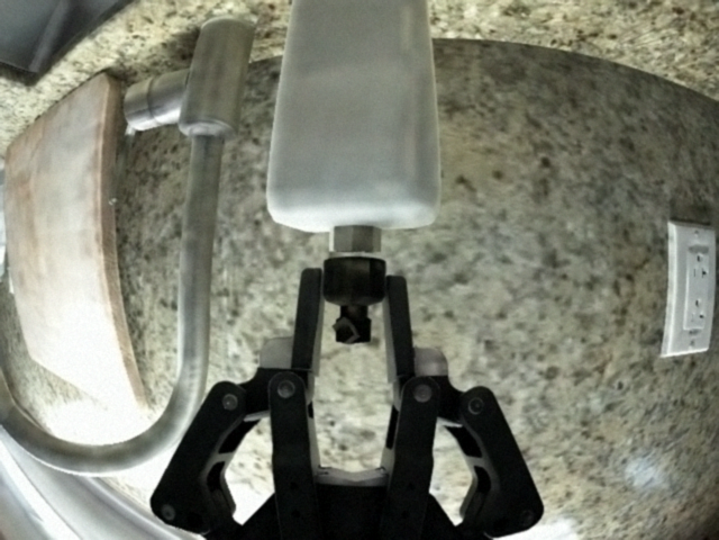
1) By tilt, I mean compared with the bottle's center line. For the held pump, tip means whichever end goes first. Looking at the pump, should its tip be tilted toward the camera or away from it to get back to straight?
toward
